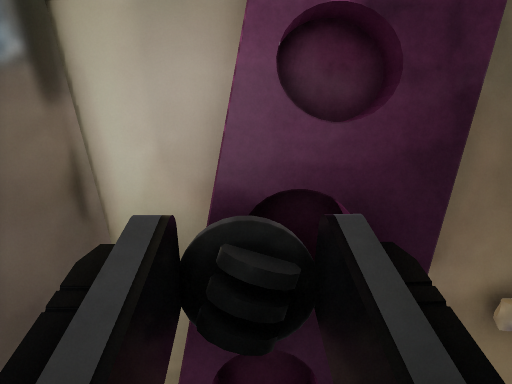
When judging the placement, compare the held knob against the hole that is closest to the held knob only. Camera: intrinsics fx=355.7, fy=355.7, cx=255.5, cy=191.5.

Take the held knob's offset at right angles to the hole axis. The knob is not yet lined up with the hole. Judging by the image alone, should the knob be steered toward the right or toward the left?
Toward the right

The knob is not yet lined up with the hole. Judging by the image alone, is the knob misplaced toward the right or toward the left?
Toward the left

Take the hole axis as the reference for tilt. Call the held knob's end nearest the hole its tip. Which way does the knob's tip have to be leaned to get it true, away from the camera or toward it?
Toward

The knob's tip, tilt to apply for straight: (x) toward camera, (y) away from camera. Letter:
x

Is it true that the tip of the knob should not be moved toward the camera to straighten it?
No

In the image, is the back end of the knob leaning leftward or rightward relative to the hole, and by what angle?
Rightward, 2°

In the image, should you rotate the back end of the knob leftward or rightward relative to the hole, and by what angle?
Leftward, 2°

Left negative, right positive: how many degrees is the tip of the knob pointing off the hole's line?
-2°
